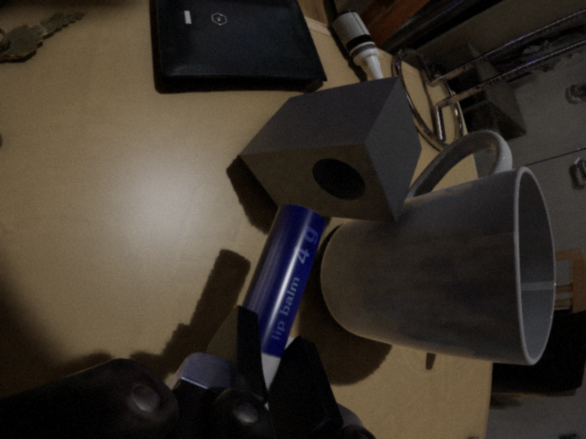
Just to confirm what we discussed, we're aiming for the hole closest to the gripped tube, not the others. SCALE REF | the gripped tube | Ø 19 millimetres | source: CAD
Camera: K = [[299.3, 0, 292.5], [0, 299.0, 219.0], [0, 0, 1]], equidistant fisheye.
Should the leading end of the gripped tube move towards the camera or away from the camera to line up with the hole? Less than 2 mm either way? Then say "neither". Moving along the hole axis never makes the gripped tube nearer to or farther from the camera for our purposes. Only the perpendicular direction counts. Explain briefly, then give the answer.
Leading end at (301, 216), hole at (338, 180)
Gap along the axis ≈ 24.7 mm
Pushed straight in, it lands at (328, 172)
Its miss has a component of 1.6 px towards the camera
Scale that way ≈ 1.4 px/mm
Offset = 1.6 / 1.4 = 1.1 mm
=> neither

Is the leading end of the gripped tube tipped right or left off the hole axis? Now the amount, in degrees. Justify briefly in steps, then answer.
Leading end at (301, 216)
30 mm back along its center line: (276, 289)
If it were straight, that would be at (262, 282)
The difference has a component of 15.9 px right
At about 2.86 px/mm, that's 15.9 / 2.86 = 5.6 mm
Its rear end leans asin(5.6 / 30) = 11° that way, so its leading end points left
=> 11° left

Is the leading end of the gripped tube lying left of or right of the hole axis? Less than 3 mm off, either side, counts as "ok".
left
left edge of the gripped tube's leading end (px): (278, 207)
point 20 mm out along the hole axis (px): (318, 215)
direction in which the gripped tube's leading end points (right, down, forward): [0.31, -0.86, 0.41]
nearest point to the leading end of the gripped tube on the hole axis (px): (313, 224)
